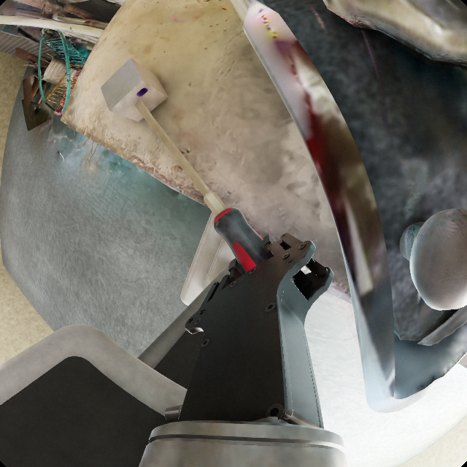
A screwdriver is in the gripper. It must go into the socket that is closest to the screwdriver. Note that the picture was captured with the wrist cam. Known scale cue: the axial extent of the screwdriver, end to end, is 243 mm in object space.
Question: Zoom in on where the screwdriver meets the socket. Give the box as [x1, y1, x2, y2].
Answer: [100, 50, 200, 150]
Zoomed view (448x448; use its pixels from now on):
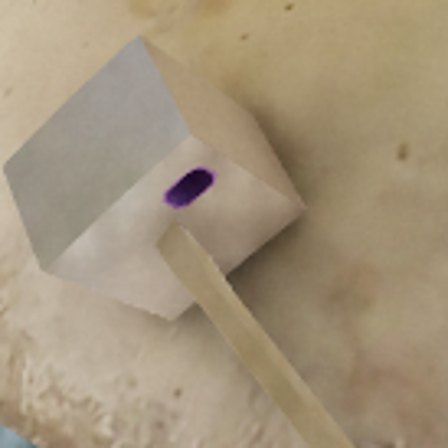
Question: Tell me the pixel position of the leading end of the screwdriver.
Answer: (165, 232)
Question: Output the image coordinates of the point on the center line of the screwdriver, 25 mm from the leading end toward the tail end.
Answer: (218, 300)
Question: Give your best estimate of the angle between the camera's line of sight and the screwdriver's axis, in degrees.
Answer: 49.1
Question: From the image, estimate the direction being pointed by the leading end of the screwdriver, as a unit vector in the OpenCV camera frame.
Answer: [-0.61, -0.80, -0.01]
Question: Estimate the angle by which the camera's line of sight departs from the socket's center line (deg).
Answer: 49.2
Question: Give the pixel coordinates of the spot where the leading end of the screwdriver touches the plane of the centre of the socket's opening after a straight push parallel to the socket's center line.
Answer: (159, 219)
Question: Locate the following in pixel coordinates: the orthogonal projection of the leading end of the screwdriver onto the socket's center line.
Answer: (196, 201)
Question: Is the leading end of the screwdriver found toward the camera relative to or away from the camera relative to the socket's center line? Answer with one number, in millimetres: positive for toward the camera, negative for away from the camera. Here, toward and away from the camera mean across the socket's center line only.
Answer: -5.0
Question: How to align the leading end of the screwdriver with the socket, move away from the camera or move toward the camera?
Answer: Toward
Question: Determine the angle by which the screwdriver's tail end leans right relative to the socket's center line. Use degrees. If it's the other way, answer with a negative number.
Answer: 8.4
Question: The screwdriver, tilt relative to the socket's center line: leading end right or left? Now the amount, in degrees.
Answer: 8.4 degrees left
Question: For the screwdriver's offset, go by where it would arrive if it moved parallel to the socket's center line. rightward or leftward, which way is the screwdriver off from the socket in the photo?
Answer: leftward
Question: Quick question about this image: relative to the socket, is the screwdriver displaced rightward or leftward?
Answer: It's displaced leftward.
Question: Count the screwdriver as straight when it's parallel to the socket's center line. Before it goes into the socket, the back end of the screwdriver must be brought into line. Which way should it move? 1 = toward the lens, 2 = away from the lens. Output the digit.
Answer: 2
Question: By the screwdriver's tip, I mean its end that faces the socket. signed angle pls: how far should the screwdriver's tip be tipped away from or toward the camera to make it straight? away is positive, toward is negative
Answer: -2.1°
